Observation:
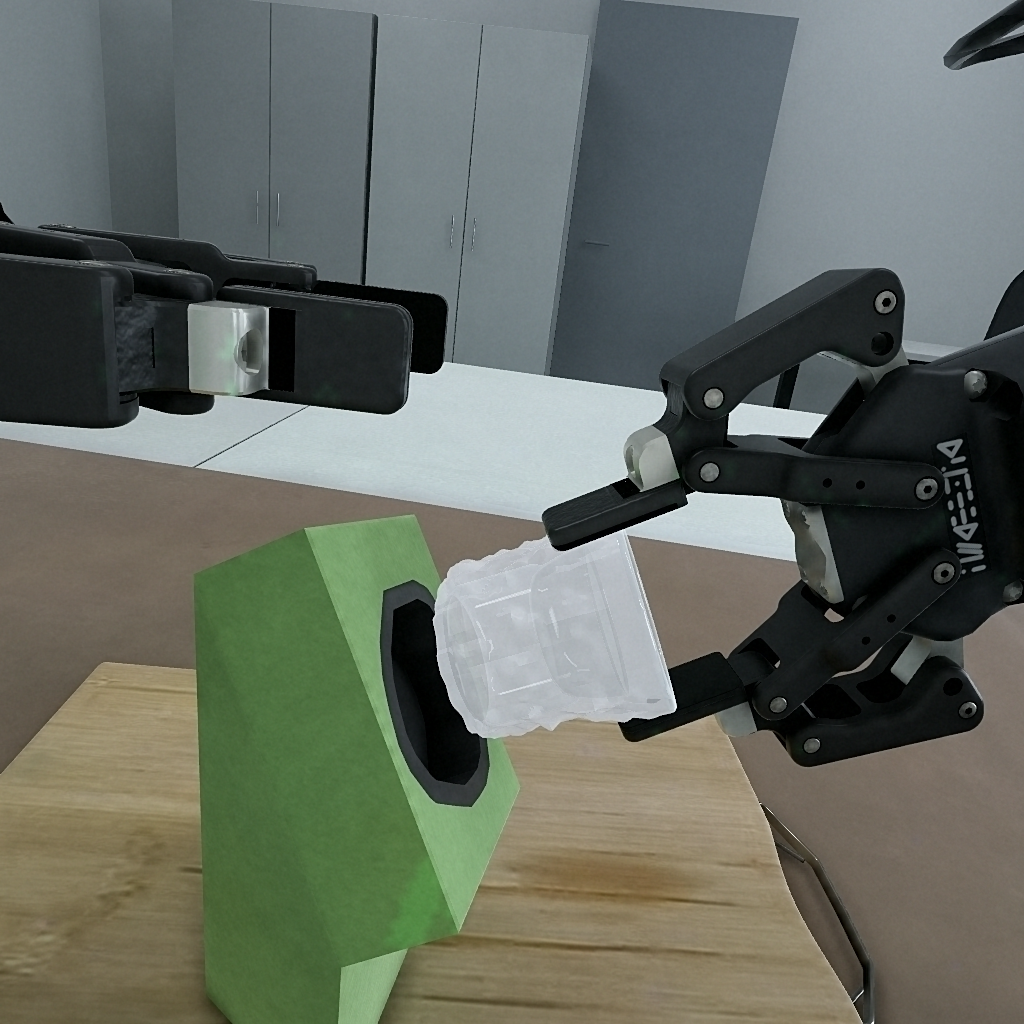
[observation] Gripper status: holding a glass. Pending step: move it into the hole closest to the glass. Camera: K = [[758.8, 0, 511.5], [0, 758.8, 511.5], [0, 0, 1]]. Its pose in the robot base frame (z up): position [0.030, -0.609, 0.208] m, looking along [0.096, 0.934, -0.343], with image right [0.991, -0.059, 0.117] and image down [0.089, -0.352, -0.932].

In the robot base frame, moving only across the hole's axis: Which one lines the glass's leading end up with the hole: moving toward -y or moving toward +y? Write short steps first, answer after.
Move toward the bottom of the picture ≈ 7.8 mm, along [0.40, -0.50, -0.77]
Move further from the camera ≈ -4.5 mm, along [0.32, 0.86, -0.39]
y: 7.8 × -0.5 + -4.5 × 0.86 = -7.8 mm
Answer: -y
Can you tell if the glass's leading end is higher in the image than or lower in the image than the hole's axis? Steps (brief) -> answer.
Leading end at x=462, y=652, hole at x=436, y=690
Gap along the axis ≈ 9.6 mm
Pushed straight in, it lands at x=433, y=663
Its miss has a component of 26.9 px toward the top of the picture
Scale that way ≈ 3.44 px/mm
Offset = 26.9 / 3.44 = 7.8 mm
Answer: higher
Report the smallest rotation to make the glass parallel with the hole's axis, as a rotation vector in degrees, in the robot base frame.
[-1, -5, 0]
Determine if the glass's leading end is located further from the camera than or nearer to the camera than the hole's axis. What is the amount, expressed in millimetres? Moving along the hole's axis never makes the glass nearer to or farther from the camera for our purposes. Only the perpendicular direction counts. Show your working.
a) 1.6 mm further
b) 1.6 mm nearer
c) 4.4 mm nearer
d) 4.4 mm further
Leading end at x=462, y=652, hole at x=436, y=690
Gap along the axis ≈ 9.6 mm
Pushed straight in, it lands at x=433, y=663
Its miss has a component of 5.2 px further from the camera
Scale that way ≈ 1.17 px/mm
Offset = 5.2 / 1.17 = 4.4 mm
Answer: d
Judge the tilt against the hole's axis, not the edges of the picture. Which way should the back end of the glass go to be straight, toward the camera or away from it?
Toward the camera, by 2°.
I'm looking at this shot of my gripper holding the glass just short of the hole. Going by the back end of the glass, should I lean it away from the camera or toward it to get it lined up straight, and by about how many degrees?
Toward the camera, 2°
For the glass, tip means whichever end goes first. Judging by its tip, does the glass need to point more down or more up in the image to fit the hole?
down
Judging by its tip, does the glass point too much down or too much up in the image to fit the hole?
up
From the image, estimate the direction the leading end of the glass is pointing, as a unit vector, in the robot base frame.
[-0.90, 0.10, -0.43]
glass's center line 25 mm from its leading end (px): x=542, y=630
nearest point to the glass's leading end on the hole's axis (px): x=466, y=680
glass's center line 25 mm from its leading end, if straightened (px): x=539, y=624
